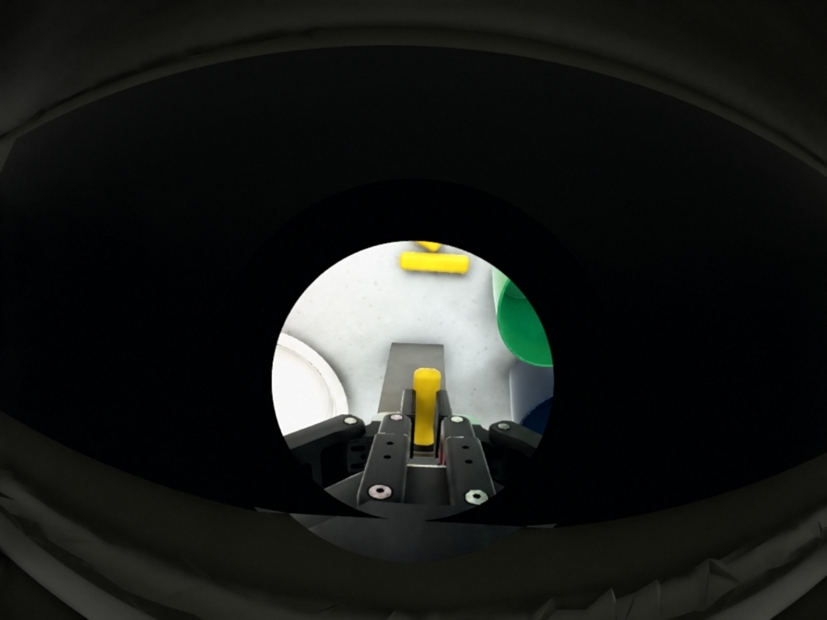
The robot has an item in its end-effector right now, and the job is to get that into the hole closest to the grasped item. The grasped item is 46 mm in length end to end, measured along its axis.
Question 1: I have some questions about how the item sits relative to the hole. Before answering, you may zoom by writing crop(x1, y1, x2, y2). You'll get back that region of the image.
crop(370, 360, 480, 470)
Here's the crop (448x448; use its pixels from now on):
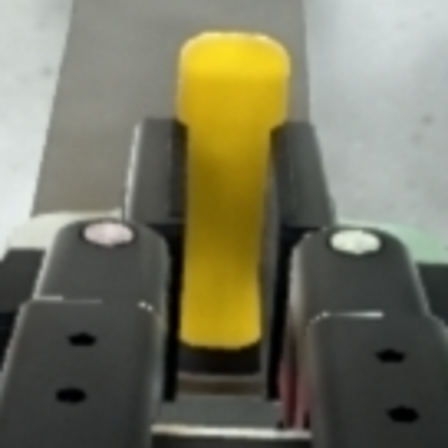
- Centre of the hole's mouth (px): (219, 346)
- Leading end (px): (215, 336)
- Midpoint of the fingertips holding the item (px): (225, 187)
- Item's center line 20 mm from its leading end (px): (224, 215)
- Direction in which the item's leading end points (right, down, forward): [-0.05, 0.96, 0.27]
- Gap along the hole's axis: 0.36 cm

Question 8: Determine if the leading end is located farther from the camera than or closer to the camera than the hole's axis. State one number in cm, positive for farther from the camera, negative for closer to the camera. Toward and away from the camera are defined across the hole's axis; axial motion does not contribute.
-0.16

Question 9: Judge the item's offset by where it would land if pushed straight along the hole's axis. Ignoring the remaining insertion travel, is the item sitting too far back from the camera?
No.

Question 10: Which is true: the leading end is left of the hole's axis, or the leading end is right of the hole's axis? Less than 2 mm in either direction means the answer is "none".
none

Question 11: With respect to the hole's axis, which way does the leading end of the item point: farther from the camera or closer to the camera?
Closer

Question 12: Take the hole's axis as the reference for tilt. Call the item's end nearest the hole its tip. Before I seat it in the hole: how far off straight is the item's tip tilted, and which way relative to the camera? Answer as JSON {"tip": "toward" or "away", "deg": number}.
{"tip": "toward", "deg": 8}
